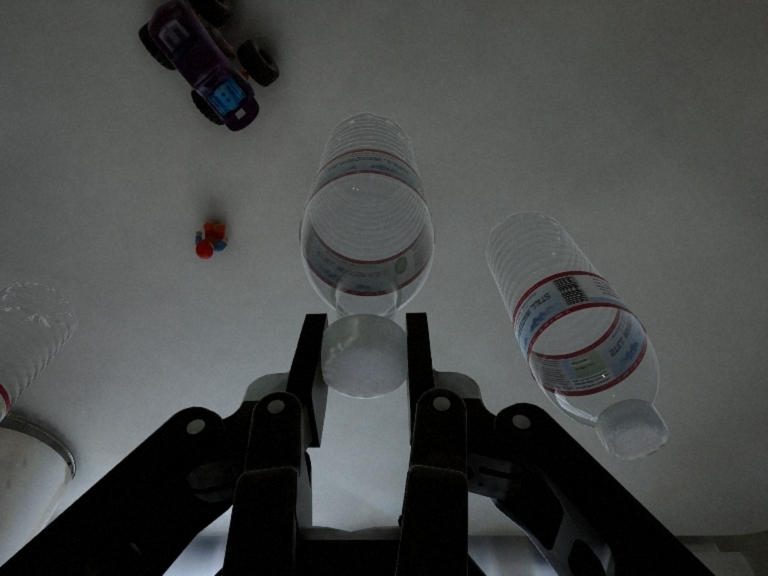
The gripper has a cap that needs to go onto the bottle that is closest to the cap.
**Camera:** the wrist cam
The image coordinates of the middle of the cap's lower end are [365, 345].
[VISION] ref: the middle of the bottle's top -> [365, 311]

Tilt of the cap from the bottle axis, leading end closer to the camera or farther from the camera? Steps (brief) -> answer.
Leading end at [365, 345]
10 mm back along its center line: [364, 368]
If it were straight, that would be at [364, 365]
The difference has a component of 3.2 px farther from the camera
At about 2.48 px/mm, that's 3.2 / 2.48 = 1.3 mm
Its tail end leans asin(1.3 / 10) = 7° that way, so its leading end points closer to the camera
Final answer: closer
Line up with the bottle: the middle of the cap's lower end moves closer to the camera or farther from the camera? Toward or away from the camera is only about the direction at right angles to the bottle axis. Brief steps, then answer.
Leading end at [365, 345], bottle at [365, 311]
Gap along the axis ≈ 22.8 mm
Pushed straight on, it lands at [366, 305]
Its miss has a component of 5.8 px closer to the camera
Scale that way ≈ 2.25 px/mm
Offset = 5.8 / 2.25 = 2.6 mm
Final answer: farther
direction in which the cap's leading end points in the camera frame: [0.00, -0.64, 0.77]
